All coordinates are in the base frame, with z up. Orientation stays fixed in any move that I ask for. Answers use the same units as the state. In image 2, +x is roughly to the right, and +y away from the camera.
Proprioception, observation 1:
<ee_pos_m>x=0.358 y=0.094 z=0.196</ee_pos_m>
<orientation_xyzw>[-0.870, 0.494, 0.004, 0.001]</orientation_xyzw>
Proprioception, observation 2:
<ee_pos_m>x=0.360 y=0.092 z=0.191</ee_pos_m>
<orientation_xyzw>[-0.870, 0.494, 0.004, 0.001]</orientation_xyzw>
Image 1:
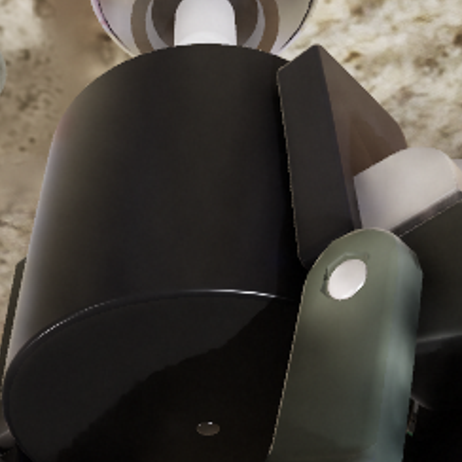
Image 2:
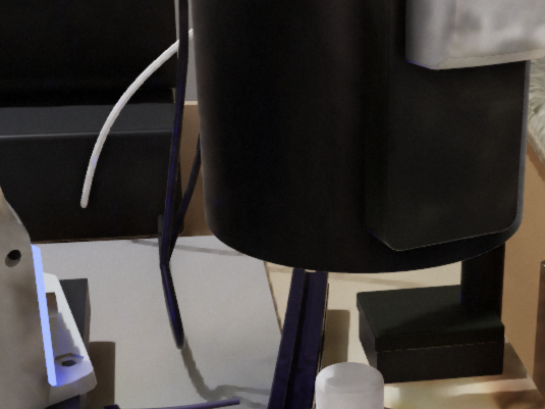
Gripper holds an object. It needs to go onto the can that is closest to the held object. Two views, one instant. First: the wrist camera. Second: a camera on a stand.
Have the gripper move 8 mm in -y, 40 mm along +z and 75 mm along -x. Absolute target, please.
x=0.285 y=0.084 z=0.231

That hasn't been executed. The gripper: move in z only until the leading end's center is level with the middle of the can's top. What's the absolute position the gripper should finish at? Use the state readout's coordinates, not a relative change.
x=0.360 y=0.092 z=0.161

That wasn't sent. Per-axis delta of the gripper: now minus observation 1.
x=0.002 y=-0.002 z=-0.005
